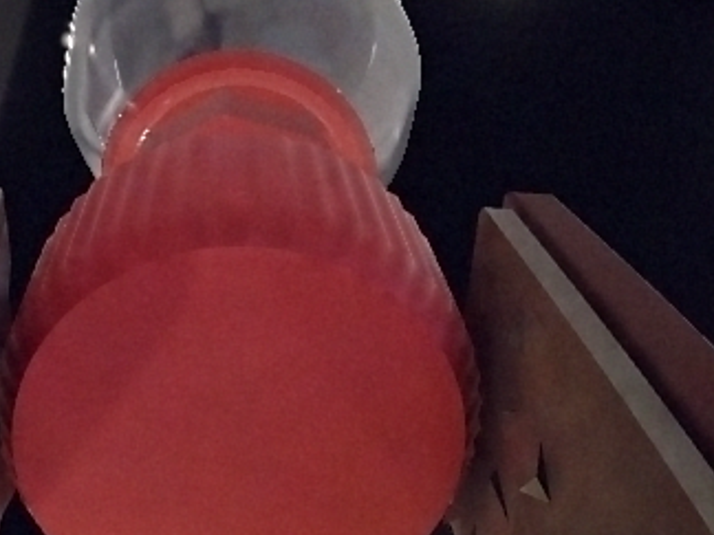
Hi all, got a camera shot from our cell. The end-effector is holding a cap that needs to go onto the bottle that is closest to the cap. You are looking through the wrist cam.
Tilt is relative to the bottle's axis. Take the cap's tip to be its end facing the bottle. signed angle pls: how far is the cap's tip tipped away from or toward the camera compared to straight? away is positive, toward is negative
-3°
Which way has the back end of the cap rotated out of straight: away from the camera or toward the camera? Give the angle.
Away from the camera, 3°
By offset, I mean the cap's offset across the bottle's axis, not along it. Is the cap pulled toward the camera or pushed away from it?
pulled
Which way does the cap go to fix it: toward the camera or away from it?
Away from the camera, 3.1 mm.
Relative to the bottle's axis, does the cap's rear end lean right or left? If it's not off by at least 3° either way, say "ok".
ok
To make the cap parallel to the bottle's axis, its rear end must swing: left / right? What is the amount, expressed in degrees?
left, 1°
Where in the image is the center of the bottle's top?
[237, 236]
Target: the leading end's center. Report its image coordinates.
[236, 332]
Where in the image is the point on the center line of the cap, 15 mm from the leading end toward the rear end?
[238, 448]
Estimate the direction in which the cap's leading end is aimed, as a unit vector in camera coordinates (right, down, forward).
[0.07, -0.44, 0.90]
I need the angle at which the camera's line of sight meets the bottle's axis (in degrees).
20°
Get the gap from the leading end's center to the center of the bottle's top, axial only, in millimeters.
29.2 mm
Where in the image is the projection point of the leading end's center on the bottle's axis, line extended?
[233, 369]
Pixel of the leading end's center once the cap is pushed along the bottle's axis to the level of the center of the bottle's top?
[240, 206]
